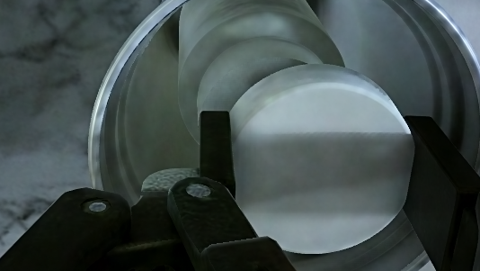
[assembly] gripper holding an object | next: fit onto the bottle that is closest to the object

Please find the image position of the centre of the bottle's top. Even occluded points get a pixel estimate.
(271, 126)
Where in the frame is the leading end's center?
(310, 148)
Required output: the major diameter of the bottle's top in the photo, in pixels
149
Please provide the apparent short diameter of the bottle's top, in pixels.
132
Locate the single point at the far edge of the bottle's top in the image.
(293, 187)
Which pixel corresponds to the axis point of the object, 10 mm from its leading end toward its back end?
(317, 168)
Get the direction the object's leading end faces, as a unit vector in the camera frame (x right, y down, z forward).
[0.00, -0.37, 0.93]
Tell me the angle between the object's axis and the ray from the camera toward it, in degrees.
29
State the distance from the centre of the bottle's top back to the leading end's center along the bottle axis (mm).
13.1
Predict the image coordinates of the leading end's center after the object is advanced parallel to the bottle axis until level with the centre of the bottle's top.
(301, 126)
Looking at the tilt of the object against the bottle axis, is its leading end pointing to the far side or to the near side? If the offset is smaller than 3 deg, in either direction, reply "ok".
ok
